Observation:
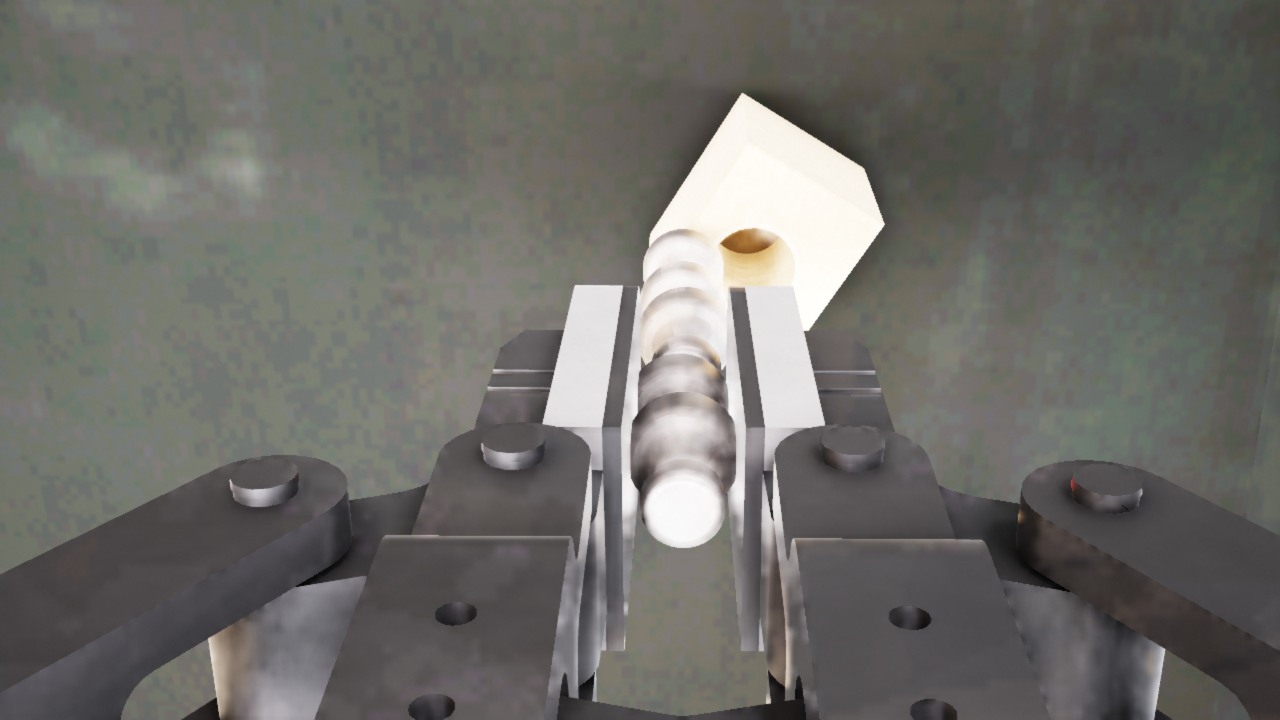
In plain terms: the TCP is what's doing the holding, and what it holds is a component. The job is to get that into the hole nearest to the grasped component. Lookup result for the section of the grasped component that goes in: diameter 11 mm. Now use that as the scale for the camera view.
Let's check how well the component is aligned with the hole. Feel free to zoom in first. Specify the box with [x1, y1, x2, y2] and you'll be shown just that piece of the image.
[460, 60, 860, 460]
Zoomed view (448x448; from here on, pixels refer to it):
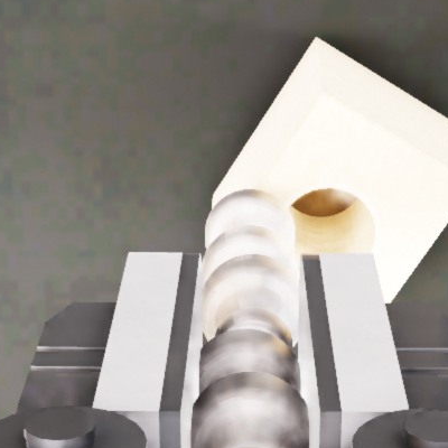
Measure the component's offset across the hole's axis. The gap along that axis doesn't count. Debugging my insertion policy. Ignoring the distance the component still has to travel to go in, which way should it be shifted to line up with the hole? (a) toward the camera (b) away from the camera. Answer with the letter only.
b
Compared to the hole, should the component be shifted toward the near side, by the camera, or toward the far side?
Toward the far side, 0.9 mm.
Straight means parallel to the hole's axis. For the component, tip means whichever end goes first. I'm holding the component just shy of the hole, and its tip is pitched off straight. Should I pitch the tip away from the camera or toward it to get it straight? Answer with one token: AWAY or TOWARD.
TOWARD
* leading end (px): (249, 231)
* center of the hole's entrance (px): (327, 234)
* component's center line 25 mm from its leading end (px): (249, 294)
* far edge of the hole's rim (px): (328, 278)
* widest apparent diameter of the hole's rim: 96 px
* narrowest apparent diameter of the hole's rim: 90 px
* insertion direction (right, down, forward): [0.03, -0.40, 0.92]
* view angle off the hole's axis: 20.2 degrees
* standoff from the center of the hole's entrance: 0.4 mm
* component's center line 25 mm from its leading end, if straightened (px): (248, 310)
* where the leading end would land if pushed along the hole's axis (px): (249, 230)
